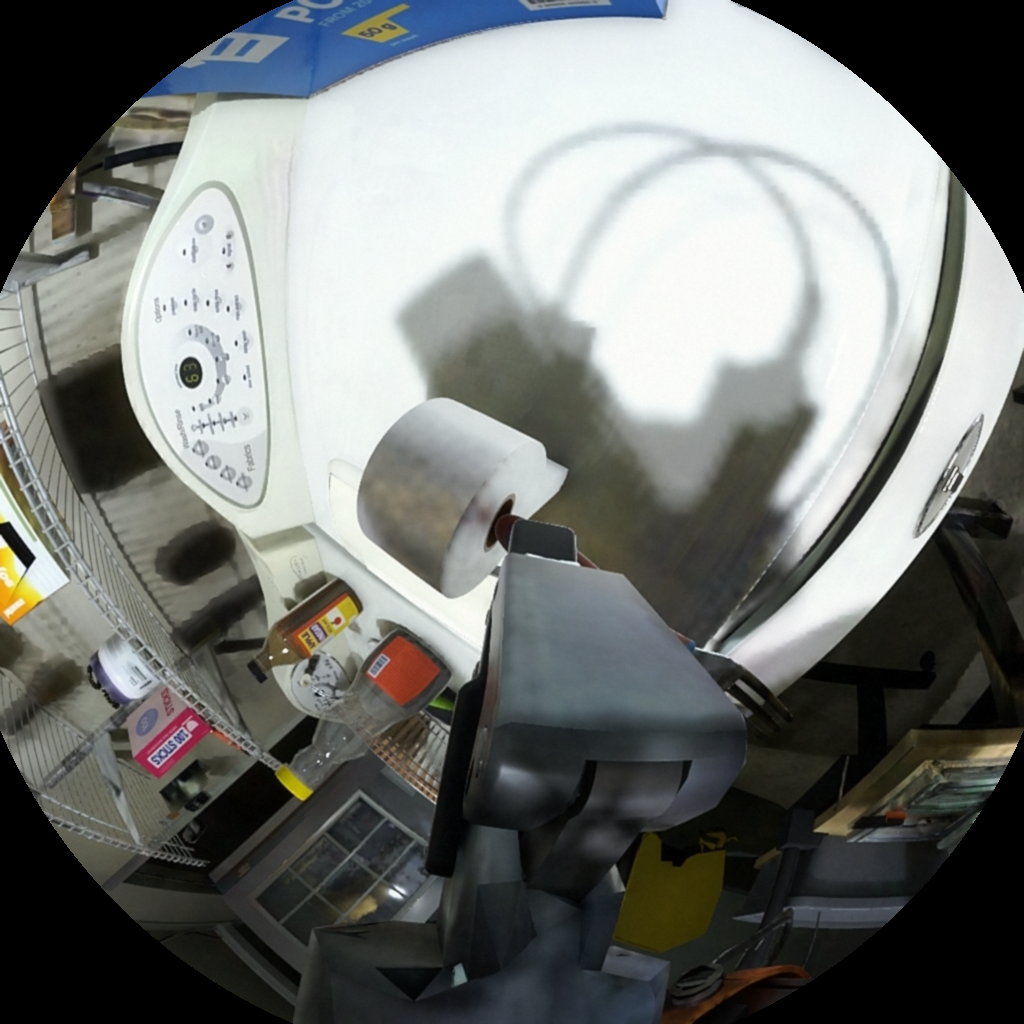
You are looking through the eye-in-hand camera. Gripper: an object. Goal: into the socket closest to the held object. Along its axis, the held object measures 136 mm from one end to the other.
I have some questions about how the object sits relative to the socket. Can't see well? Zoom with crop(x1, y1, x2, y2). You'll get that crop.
crop(440, 470, 550, 580)
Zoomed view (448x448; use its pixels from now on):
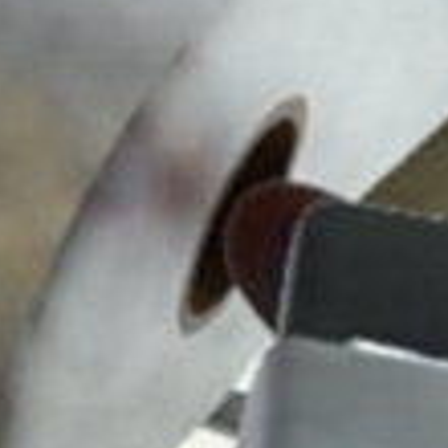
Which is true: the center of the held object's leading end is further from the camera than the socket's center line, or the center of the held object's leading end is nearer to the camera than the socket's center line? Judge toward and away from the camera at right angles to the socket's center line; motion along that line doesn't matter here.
Nearer
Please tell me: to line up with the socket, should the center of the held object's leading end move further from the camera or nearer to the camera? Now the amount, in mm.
9 mm further
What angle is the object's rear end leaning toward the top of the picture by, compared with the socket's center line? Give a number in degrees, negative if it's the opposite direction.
-5
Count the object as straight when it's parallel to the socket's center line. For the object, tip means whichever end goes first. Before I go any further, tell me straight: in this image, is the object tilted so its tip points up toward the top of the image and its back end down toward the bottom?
Yes
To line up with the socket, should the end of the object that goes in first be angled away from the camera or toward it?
toward
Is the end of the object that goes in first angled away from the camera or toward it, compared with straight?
away
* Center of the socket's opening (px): (242, 219)
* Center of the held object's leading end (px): (234, 211)
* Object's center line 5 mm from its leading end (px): (273, 240)
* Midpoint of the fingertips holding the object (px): (387, 353)
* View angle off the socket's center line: 72 degrees
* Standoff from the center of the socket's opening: 2 mm
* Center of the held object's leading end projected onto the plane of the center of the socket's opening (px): (220, 202)
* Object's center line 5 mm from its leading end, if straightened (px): (277, 237)
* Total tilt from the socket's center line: 7 degrees
